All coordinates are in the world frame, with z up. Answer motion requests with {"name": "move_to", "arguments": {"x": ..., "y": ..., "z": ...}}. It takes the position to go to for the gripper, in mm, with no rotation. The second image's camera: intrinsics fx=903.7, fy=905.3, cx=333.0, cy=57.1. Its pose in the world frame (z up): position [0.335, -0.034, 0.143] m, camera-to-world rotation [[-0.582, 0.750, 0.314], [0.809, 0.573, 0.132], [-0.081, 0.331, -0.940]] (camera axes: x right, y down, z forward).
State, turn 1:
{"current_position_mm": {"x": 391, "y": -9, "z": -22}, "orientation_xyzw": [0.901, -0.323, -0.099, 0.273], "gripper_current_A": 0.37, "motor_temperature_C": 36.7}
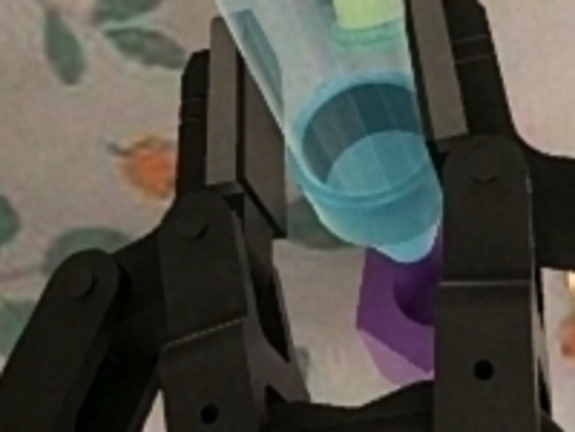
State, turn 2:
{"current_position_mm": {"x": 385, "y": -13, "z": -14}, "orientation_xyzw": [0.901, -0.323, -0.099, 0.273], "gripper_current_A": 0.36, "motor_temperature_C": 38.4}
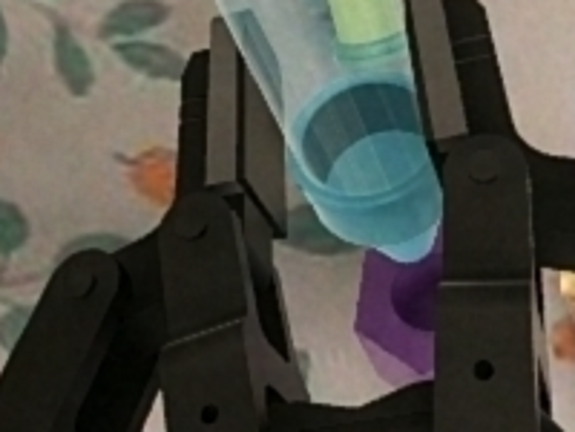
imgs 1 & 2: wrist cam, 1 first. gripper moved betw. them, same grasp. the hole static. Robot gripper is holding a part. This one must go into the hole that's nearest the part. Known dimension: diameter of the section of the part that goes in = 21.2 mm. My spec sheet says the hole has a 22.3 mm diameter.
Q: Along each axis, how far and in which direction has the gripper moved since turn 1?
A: {"x": -6, "y": -4, "z": 8}
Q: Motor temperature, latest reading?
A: 38.4 C
